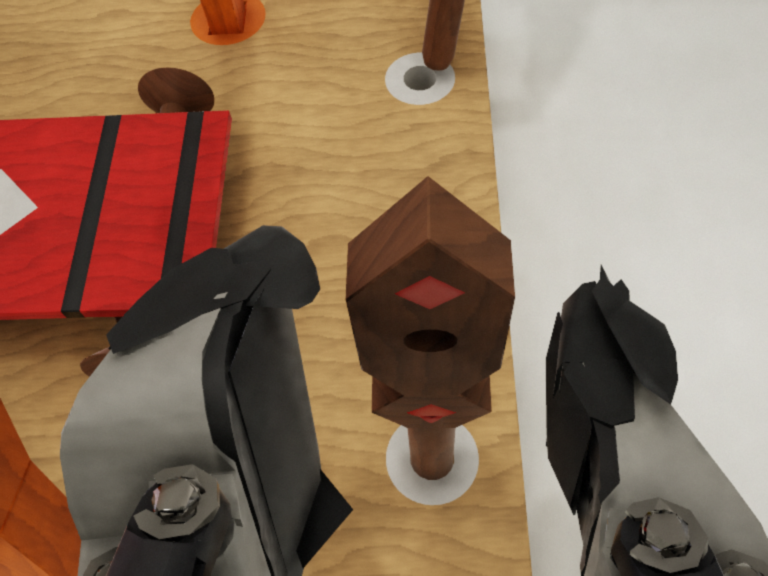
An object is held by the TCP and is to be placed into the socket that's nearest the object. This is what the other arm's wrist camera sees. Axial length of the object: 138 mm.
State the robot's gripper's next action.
Swing the object's rear end 8 degrees left and 7 degrees towards the camera, pivoting on its bottom. Shift the object 5.7 mm left and 3.3 mm towards the camera. Then guide it straight in.
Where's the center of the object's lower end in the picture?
(436, 62)
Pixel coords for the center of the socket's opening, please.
(420, 78)
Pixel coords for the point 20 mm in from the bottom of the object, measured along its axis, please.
(445, 11)
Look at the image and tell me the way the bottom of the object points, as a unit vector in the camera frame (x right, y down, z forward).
[-0.08, 0.58, 0.81]
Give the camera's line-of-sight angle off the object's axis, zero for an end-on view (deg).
53 degrees
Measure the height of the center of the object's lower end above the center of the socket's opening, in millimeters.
3.5 mm
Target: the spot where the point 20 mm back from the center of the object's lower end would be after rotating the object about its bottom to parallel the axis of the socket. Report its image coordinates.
(436, 16)
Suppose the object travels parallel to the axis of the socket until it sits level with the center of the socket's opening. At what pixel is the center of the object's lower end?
(436, 70)
